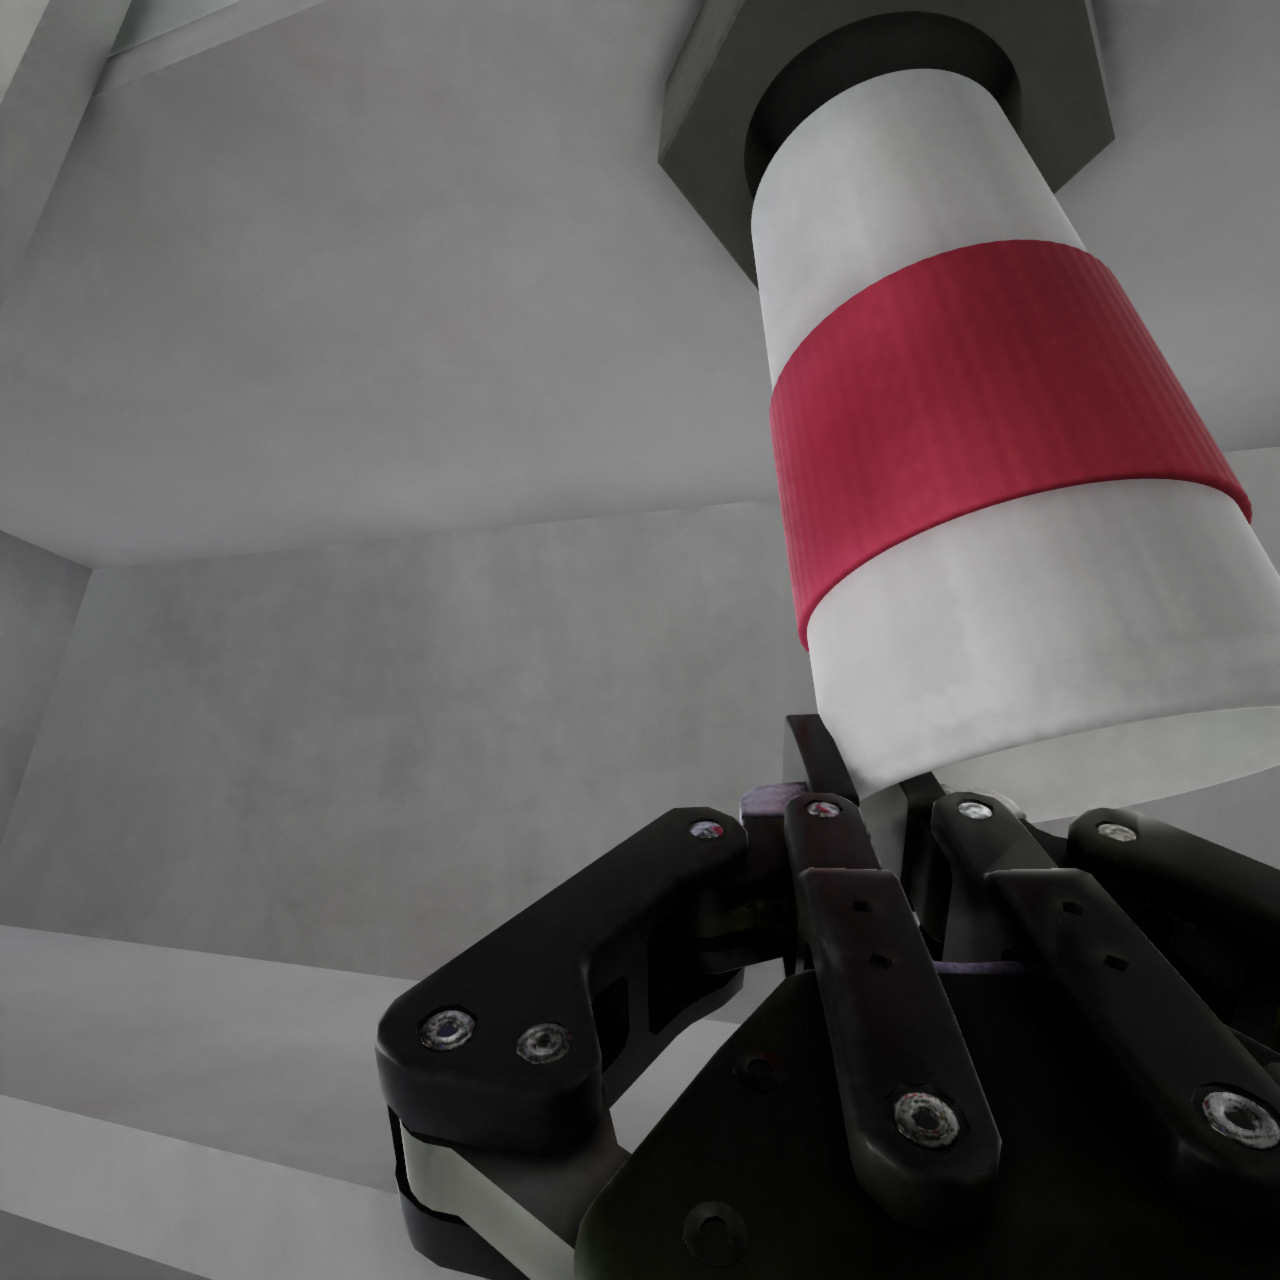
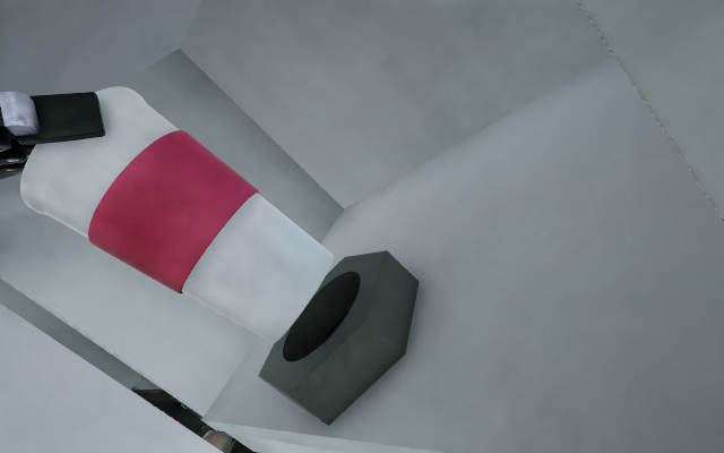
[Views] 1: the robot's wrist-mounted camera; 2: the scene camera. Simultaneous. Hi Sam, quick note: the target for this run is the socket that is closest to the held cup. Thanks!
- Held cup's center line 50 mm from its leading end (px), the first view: (922, 340)
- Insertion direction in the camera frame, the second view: [0.69, 0.67, 0.28]
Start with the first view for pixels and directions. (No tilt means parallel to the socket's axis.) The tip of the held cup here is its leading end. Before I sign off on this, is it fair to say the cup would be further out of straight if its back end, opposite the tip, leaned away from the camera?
No
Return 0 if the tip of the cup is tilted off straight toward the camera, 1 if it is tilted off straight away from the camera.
1
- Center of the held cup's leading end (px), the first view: (875, 199)
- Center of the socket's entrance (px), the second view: (320, 313)
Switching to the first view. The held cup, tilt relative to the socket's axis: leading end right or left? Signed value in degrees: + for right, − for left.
-12
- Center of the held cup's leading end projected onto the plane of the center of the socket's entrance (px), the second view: (321, 313)
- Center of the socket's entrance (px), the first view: (877, 152)
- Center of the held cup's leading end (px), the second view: (304, 297)
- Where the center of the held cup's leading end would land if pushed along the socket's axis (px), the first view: (875, 154)
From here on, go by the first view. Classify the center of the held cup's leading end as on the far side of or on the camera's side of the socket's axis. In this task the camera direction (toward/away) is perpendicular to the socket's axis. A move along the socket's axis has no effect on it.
Far side
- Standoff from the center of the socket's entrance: 16.1 mm
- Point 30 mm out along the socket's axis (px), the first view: (878, 237)
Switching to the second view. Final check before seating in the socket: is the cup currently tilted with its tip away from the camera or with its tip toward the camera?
It is tilted with its tip 10° toward the camera.
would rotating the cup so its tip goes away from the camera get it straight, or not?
yes
